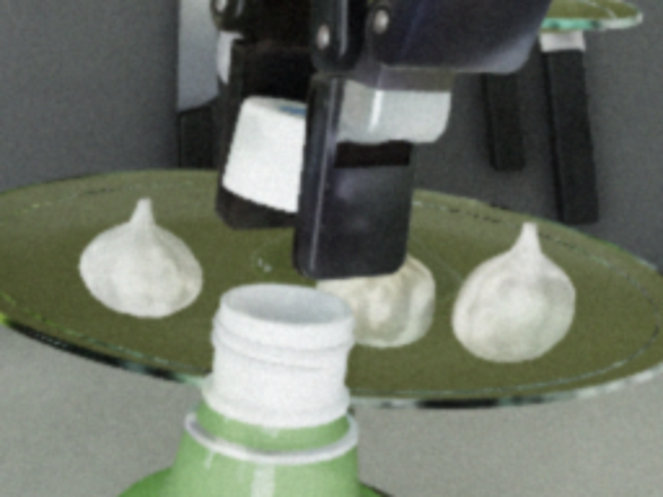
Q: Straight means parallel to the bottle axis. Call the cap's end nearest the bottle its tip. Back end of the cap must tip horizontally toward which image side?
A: Left
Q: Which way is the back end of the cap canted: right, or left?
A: It's canted right.
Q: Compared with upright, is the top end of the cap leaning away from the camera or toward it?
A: away
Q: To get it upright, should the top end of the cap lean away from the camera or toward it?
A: toward
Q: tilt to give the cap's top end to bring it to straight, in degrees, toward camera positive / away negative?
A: +4.1°
